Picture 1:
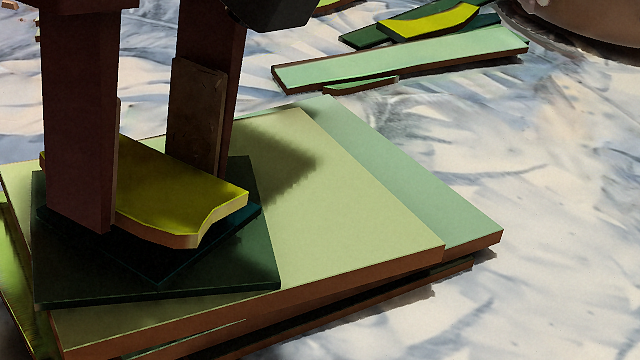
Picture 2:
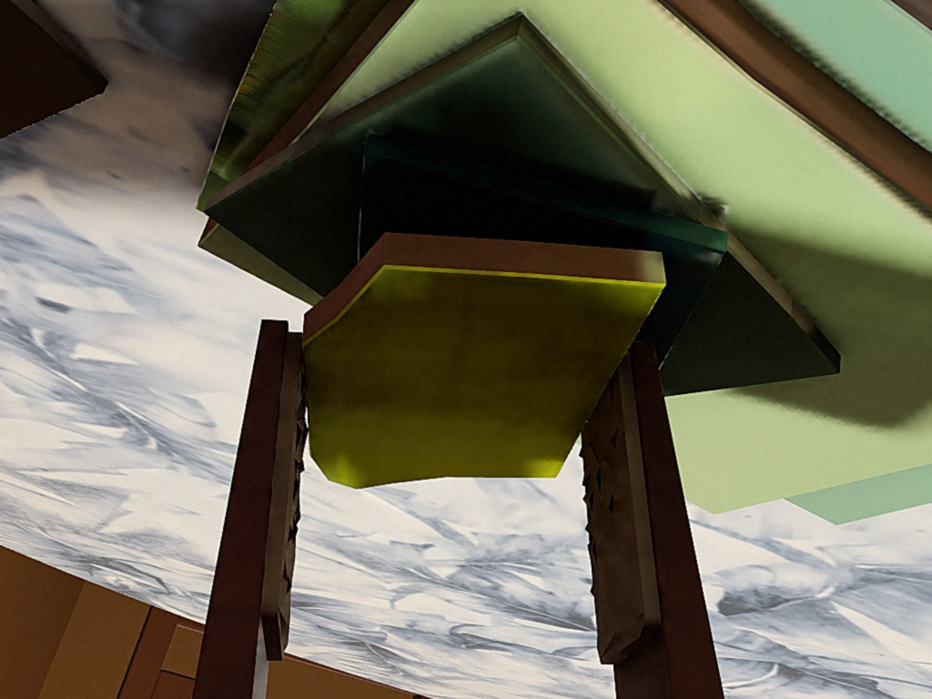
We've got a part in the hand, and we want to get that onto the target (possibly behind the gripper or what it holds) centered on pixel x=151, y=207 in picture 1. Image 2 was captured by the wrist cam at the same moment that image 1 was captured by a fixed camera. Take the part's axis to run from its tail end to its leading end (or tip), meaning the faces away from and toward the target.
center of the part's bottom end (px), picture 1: (141, 193)
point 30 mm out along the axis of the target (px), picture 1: (148, 133)
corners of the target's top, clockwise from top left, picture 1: (34, 209), (146, 144), (262, 206), (157, 286)
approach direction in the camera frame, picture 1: [-0.10, 0.80, 0.60]
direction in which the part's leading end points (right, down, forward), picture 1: [-0.17, 0.90, 0.39]
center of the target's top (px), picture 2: (520, 307)
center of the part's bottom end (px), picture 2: (451, 376)
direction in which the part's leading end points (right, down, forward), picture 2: [-0.02, -0.87, 0.50]
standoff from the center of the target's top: 12.3 mm
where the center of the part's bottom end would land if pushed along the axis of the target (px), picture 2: (469, 306)
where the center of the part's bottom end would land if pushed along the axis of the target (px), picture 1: (143, 222)

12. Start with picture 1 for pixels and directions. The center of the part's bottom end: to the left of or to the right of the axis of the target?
left

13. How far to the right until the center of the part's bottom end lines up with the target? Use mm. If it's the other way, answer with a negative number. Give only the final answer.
3.0

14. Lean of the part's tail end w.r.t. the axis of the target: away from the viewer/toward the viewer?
away

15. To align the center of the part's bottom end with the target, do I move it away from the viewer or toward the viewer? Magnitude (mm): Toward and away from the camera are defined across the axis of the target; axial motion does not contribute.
7.7 mm away

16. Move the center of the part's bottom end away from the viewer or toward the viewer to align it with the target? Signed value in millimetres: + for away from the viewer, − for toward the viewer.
7.7

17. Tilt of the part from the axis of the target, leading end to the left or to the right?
left

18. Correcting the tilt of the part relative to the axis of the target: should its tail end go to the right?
no
